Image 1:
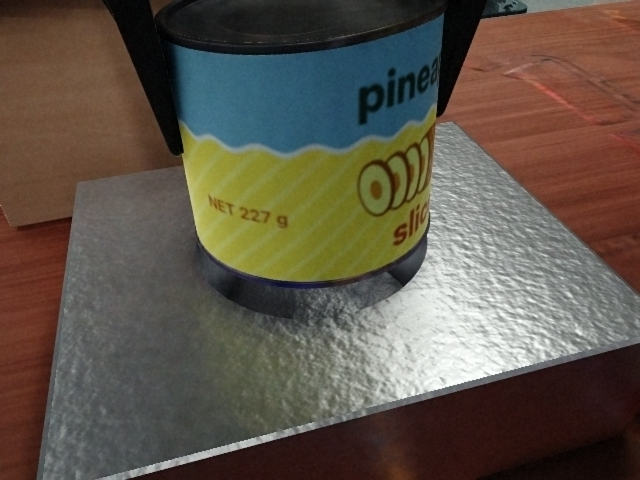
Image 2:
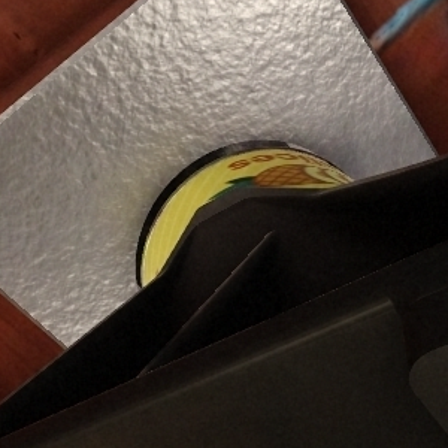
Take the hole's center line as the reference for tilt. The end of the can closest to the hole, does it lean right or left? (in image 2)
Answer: It leans right.

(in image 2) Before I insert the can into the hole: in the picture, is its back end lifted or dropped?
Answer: Dropped
